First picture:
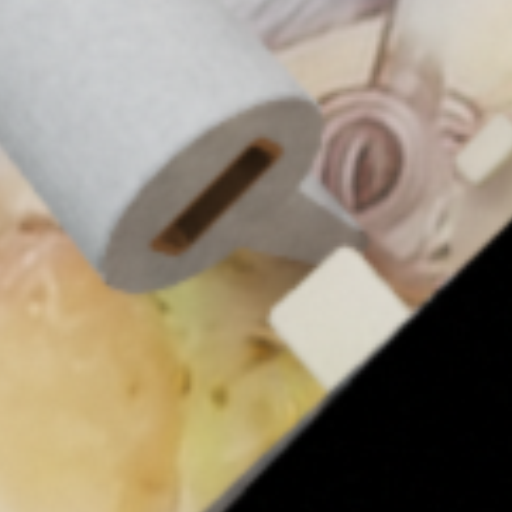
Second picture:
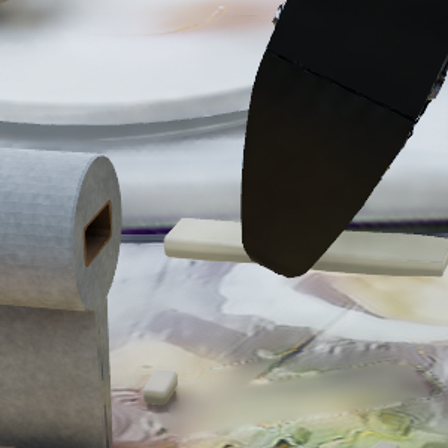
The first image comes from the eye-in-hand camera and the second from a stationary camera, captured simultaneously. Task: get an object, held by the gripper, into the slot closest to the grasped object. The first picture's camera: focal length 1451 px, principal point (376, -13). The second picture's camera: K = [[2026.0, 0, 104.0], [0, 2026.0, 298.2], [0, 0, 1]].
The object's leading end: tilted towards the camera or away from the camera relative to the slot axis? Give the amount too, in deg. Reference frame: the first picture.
0 deg

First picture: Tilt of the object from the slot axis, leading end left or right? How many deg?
right, 1 deg

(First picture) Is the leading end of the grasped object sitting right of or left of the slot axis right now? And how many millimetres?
right, 1.6 mm

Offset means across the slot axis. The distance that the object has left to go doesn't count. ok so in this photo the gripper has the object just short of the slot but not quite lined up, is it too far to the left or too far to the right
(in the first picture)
too far to the right

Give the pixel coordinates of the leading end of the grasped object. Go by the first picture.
(308, 280)

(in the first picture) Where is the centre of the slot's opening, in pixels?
(218, 197)

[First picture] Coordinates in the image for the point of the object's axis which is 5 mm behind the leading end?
(337, 315)

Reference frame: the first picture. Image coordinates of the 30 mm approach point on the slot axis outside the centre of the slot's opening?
(394, 406)

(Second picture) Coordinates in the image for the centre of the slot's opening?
(98, 233)

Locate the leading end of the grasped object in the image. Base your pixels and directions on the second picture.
(171, 237)

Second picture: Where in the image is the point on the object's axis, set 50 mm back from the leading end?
(437, 258)

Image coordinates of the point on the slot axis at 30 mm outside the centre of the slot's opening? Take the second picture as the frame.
(252, 244)

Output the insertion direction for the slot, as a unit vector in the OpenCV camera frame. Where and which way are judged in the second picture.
[-0.95, -0.08, 0.30]

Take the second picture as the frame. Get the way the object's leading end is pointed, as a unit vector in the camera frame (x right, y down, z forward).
[-0.95, -0.09, 0.31]

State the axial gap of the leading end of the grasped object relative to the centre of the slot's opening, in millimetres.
14.0 mm

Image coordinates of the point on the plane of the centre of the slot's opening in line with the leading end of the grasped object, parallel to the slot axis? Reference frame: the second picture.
(100, 231)

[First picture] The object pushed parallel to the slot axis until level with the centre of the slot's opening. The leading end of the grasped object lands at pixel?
(230, 188)

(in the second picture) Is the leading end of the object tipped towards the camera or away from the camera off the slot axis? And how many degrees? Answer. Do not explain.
away, 1 deg

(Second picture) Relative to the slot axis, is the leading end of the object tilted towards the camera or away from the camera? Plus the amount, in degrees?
away, 1 deg
